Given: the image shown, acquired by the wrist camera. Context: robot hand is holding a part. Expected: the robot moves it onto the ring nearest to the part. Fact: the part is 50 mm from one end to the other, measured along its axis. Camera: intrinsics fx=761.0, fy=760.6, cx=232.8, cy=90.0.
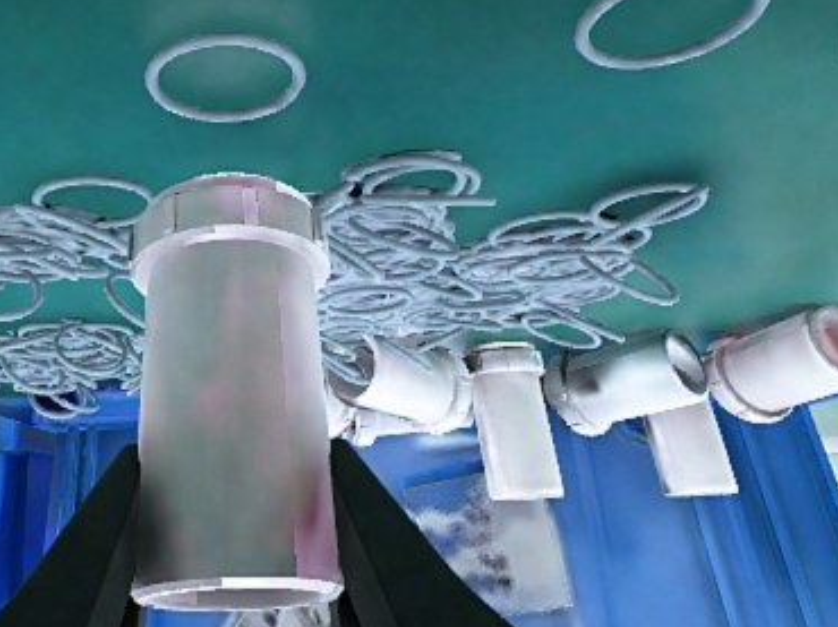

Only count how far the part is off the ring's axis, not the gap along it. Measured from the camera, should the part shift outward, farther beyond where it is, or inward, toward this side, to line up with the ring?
Inward
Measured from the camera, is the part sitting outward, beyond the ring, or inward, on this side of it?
Outward
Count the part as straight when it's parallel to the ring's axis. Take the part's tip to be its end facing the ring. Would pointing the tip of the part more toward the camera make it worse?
No
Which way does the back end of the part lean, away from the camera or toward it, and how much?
Toward the camera, 9 degrees.
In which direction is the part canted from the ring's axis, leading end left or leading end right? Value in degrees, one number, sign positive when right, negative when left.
0
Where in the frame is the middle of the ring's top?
[225, 84]
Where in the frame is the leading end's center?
[229, 217]
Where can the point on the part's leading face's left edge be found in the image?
[144, 219]
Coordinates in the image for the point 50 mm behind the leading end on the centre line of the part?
[237, 595]
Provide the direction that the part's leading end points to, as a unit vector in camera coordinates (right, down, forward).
[-0.02, -0.77, 0.64]
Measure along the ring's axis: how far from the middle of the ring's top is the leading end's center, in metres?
0.015 m
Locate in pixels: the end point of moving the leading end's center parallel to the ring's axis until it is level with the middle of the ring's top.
[227, 132]
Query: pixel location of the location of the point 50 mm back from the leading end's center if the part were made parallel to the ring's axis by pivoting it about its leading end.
[239, 597]
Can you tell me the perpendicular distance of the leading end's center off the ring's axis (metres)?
0.015 m
